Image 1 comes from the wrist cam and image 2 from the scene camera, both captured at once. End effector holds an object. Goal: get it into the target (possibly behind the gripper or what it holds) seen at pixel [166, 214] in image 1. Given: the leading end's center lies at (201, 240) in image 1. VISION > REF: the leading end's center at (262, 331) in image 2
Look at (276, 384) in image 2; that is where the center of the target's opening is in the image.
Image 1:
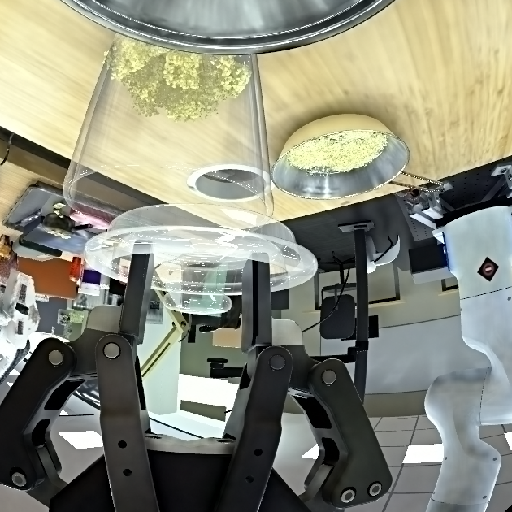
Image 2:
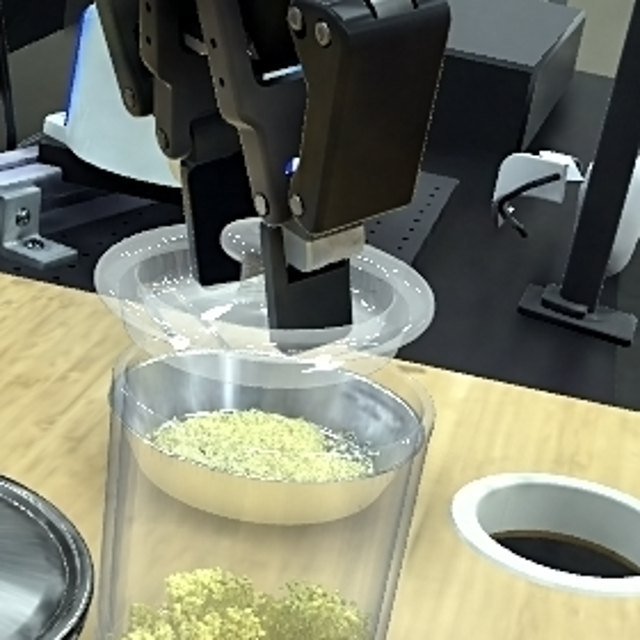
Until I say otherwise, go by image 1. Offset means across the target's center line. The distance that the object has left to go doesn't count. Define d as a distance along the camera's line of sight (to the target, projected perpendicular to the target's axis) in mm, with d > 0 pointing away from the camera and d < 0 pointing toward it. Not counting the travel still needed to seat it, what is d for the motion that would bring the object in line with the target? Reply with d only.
-2.8

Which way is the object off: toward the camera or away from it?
Away from the camera, 2.8 mm.

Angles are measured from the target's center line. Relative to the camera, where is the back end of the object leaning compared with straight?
Toward the camera

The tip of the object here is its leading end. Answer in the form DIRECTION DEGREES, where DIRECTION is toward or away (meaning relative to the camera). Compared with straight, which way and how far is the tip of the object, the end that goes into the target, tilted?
away 3.4
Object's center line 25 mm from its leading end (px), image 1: (197, 300)
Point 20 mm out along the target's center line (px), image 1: (162, 262)
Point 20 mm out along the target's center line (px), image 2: (286, 314)
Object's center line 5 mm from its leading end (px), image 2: (263, 314)
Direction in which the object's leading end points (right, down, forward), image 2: [-0.11, 0.89, 0.43]
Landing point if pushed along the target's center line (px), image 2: (257, 362)
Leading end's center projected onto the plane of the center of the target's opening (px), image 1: (202, 219)

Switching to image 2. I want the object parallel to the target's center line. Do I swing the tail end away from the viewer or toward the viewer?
Away

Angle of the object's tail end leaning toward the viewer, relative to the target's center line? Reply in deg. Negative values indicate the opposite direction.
2.5
